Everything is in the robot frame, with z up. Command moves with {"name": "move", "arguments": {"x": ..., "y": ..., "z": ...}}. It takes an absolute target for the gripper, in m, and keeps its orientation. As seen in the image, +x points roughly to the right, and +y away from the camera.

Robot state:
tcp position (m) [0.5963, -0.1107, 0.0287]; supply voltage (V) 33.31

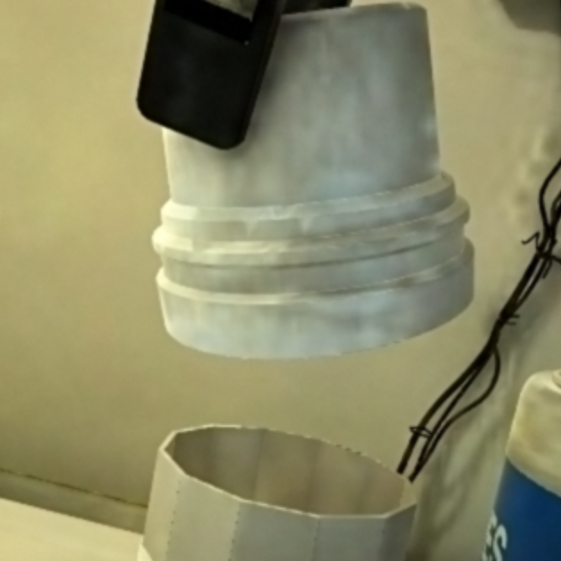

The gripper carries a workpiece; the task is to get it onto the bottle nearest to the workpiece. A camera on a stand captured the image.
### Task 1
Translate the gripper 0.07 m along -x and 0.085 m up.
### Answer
{"name": "move", "arguments": {"x": 0.5263, "y": -0.1107, "z": 0.1137}}
